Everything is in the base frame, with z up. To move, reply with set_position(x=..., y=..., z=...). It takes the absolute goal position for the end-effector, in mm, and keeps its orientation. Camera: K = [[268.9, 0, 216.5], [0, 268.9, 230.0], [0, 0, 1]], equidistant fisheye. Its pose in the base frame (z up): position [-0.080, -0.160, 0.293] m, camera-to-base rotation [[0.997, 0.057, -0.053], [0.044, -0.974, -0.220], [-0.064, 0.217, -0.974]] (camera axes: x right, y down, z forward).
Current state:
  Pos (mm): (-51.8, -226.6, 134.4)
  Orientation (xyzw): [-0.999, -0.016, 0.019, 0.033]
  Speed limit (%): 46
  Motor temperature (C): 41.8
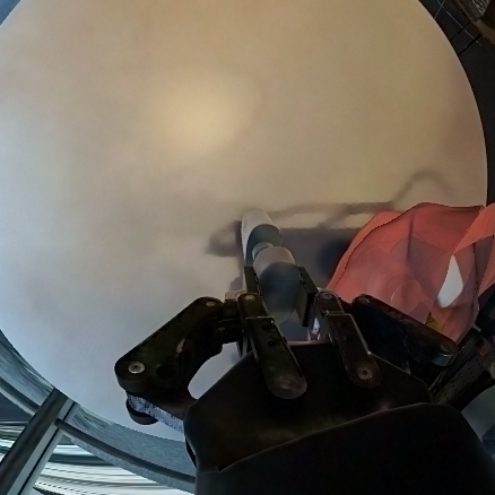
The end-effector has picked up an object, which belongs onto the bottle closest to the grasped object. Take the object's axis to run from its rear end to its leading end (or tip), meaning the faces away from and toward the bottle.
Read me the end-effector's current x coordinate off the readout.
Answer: -51.8 mm

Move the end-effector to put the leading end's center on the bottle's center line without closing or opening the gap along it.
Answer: set_position(x=-53.6, y=-221.0, z=134.4)

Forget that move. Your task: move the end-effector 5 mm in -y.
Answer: set_position(x=-51.8, y=-231.6, z=134.4)
